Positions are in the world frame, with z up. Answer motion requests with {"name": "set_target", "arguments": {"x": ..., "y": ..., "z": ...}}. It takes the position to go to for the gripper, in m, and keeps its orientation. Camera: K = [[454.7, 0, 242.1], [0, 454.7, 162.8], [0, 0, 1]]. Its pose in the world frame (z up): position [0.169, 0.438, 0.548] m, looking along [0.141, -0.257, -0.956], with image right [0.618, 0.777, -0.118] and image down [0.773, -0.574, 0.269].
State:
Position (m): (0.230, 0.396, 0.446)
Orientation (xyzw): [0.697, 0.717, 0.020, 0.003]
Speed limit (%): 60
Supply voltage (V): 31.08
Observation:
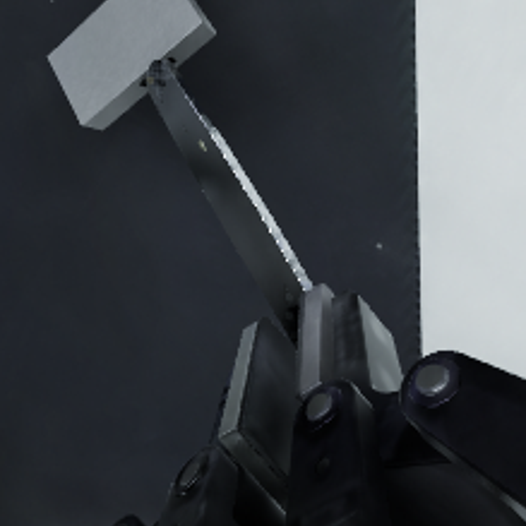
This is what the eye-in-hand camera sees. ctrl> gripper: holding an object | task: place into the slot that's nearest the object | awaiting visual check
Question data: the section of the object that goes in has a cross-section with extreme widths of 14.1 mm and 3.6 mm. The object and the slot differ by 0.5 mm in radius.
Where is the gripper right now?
(0.230, 0.396, 0.446)
